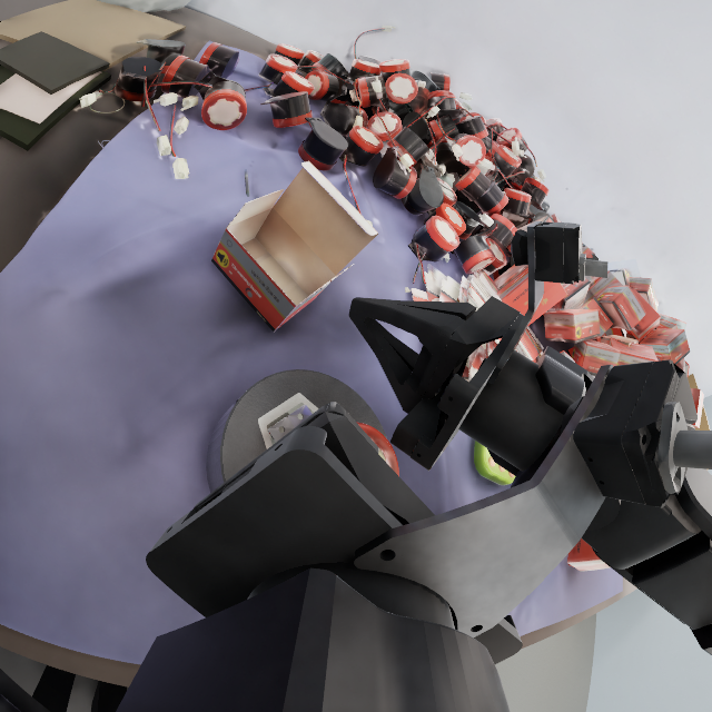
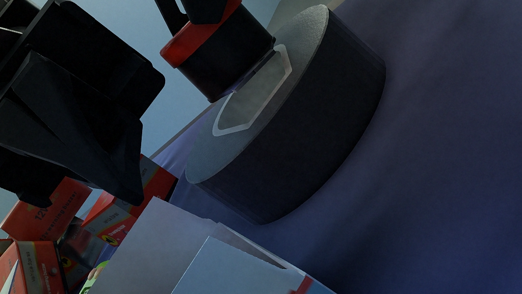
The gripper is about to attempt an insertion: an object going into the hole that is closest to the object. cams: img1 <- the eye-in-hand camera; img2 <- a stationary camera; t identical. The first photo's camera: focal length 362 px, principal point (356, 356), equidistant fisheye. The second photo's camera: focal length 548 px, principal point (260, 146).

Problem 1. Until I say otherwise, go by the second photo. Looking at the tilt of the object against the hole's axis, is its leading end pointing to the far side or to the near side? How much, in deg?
near side, 3°
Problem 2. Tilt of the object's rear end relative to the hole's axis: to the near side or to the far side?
far side
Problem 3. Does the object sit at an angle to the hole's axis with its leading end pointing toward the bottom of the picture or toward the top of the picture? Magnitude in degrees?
down, 7°
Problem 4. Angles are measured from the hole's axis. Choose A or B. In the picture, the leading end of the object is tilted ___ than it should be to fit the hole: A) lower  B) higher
A
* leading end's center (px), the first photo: (317, 463)
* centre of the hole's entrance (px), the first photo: (317, 460)
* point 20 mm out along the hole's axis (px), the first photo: (333, 454)
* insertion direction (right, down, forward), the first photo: [-0.56, 0.39, 0.73]
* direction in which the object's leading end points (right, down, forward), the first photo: [-0.50, 0.29, 0.82]
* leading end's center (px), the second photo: (244, 70)
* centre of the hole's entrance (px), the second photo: (251, 91)
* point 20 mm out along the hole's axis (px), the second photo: (222, 68)
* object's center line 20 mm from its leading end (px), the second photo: (218, 43)
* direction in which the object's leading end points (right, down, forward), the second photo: [0.69, 0.68, 0.26]
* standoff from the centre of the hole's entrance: 9.8 mm
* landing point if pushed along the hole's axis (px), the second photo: (258, 81)
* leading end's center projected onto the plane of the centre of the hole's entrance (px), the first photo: (309, 466)
